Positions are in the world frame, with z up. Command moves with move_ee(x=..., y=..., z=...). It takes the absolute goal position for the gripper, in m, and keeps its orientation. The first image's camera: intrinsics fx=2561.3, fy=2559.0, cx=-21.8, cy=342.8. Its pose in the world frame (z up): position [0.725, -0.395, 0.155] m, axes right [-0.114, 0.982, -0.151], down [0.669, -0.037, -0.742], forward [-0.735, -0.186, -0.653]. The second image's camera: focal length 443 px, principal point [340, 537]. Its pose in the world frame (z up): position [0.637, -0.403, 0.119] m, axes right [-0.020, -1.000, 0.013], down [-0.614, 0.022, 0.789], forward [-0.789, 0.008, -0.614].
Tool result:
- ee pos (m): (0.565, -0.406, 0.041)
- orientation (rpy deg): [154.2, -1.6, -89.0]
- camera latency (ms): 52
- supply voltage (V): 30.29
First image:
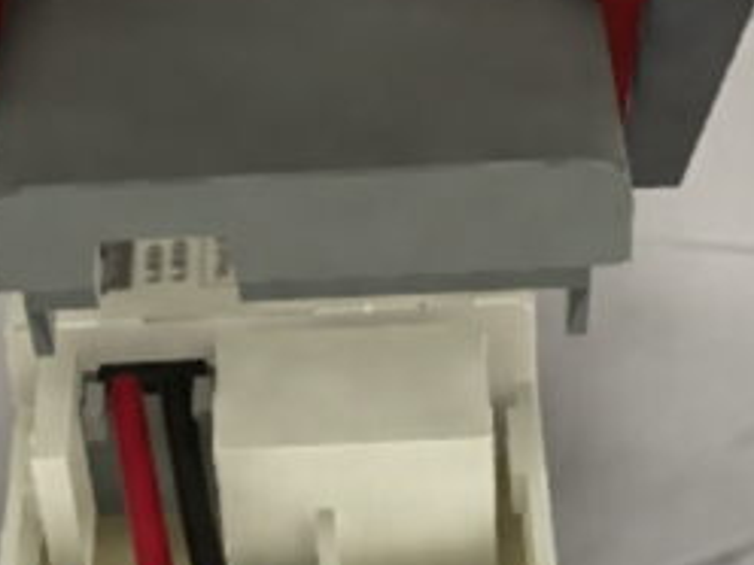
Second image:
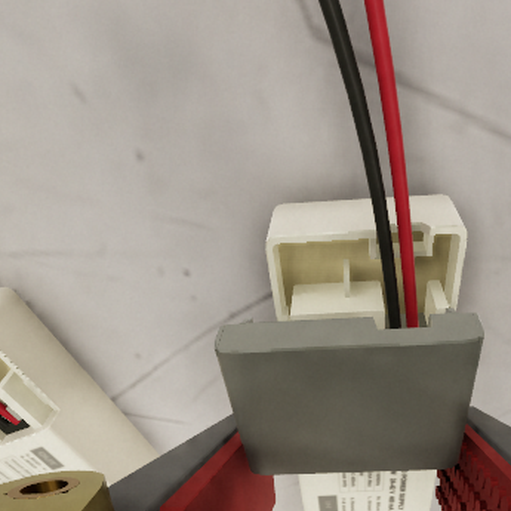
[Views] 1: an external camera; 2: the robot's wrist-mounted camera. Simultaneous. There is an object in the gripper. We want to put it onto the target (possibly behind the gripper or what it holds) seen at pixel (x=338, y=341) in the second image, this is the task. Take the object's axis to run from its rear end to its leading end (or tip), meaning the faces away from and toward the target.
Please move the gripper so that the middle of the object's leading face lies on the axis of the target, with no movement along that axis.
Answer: move_ee(x=0.562, y=-0.404, z=0.041)
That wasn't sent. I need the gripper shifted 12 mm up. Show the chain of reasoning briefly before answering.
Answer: Now at (0.565, -0.406, 0.041)
Move by (0.000, 0.000, 0.012)
x: 0.565 + 0.000 = 0.565
y: -0.406 + 0.000 = -0.406
z: 0.041 + 0.012 = 0.053
Final answer: move_ee(x=0.565, y=-0.406, z=0.053)
